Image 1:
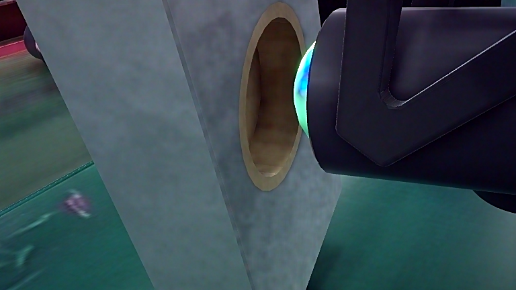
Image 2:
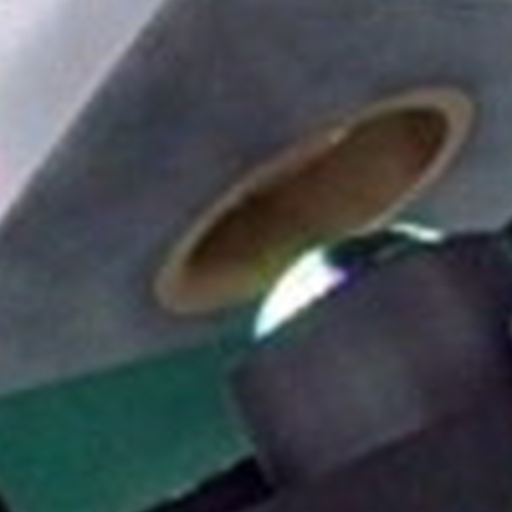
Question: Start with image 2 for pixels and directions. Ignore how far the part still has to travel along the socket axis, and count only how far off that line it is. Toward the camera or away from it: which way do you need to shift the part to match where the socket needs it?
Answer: Away
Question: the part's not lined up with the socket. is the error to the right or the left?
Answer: to the left
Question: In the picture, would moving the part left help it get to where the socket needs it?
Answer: No
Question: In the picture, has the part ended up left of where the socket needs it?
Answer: Yes
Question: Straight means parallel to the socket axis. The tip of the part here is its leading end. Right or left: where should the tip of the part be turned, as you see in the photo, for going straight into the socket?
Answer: left
